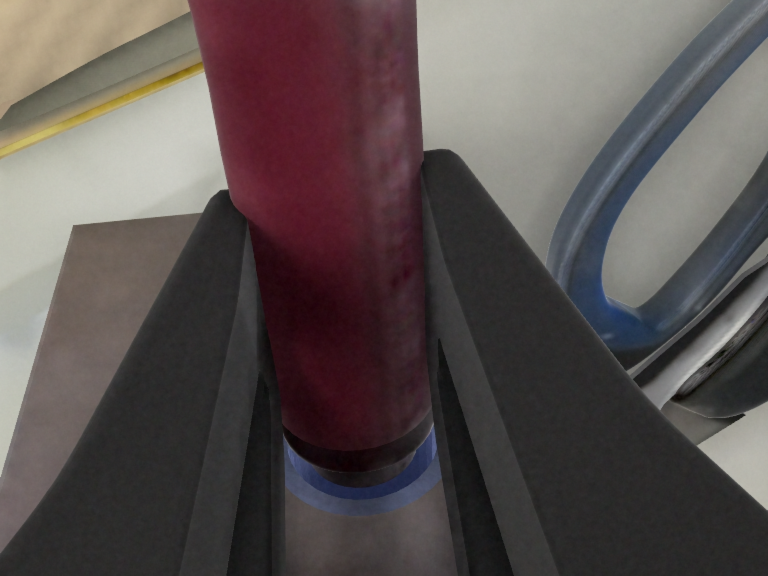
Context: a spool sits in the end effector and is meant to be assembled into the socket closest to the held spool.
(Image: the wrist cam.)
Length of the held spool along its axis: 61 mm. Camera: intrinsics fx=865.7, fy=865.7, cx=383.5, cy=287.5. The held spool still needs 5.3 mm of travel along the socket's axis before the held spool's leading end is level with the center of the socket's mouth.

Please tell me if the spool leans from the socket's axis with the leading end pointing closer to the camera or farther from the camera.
closer
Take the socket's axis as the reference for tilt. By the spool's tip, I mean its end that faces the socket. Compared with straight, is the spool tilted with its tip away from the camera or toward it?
It's tilted with its tip toward the camera.
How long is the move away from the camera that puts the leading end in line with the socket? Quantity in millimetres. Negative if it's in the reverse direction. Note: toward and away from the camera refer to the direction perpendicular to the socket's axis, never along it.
+5
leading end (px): (362, 444)
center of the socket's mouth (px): (363, 434)
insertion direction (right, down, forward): [0.06, 0.73, 0.68]
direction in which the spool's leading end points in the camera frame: [0.07, 0.77, 0.63]
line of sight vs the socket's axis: 37.8°
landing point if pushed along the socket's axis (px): (365, 473)
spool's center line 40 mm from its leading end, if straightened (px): (322, 119)
